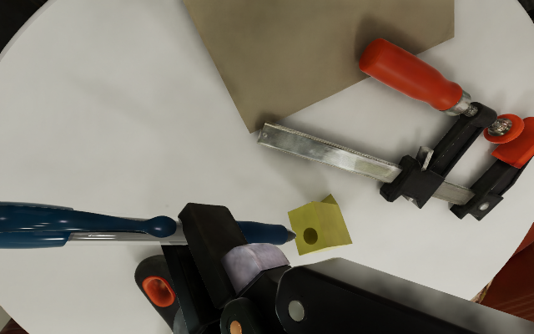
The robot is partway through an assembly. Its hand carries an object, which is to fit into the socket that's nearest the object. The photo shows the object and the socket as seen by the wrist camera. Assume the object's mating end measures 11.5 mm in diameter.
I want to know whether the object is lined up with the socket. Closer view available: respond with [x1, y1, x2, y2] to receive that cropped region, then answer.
[240, 160, 370, 290]
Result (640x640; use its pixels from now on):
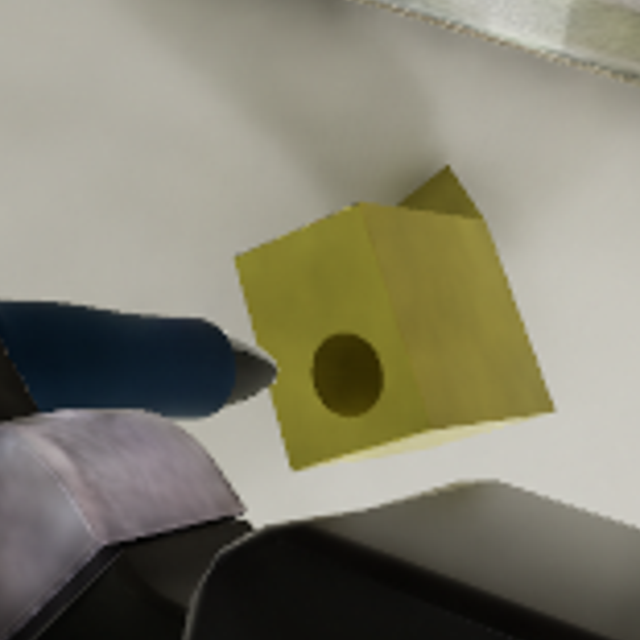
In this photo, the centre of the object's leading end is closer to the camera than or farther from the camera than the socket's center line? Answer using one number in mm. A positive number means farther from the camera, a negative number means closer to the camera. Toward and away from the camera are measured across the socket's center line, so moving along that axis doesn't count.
-6
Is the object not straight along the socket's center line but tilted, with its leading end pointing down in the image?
yes
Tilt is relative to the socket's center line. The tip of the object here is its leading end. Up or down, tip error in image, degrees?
Down 3°
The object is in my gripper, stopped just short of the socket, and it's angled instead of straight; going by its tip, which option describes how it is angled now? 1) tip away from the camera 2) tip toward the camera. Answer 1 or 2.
1
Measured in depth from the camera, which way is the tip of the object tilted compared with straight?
Away from the camera
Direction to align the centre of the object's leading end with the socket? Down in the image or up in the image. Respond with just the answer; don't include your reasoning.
down
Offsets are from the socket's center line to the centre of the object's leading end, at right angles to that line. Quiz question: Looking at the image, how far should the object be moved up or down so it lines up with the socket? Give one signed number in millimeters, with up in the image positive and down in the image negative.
-1 mm
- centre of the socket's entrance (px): (346,374)
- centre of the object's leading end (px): (265,371)
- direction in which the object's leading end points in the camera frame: [0.61, 0.24, 0.76]
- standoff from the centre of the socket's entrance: 30 mm
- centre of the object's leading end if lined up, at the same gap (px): (228,382)
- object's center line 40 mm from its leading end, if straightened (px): (44,383)
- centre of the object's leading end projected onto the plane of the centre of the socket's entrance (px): (380,364)
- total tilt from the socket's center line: 4°
